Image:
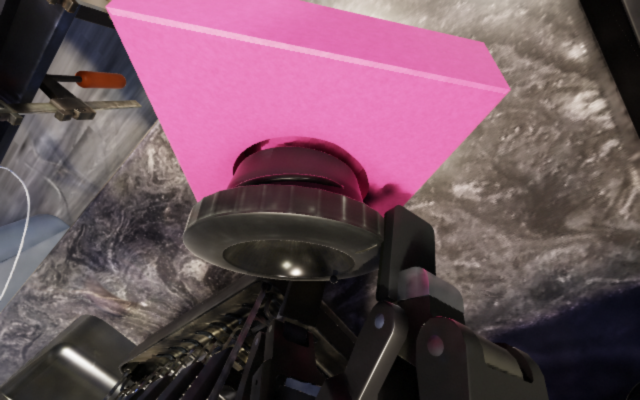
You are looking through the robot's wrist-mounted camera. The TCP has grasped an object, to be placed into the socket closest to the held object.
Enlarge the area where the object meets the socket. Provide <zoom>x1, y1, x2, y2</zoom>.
<zoom>170, 60, 430, 320</zoom>
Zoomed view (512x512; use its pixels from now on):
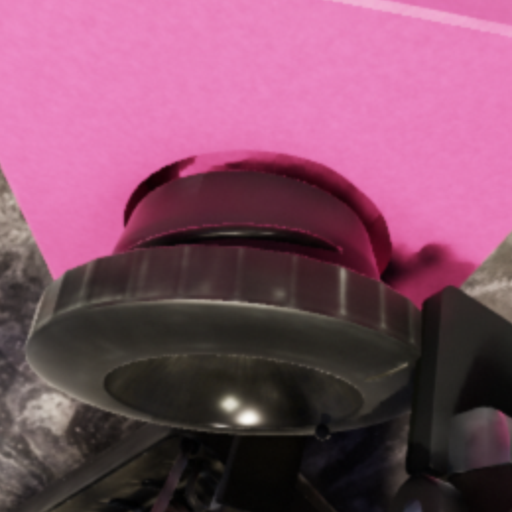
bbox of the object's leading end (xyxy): [130, 168, 369, 301]
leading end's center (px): (251, 248)
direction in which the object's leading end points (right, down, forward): [0.04, -0.87, 0.50]

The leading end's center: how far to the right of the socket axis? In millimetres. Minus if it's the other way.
-2
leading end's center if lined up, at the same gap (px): (260, 252)
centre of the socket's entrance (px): (260, 248)
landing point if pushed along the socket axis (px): (251, 243)
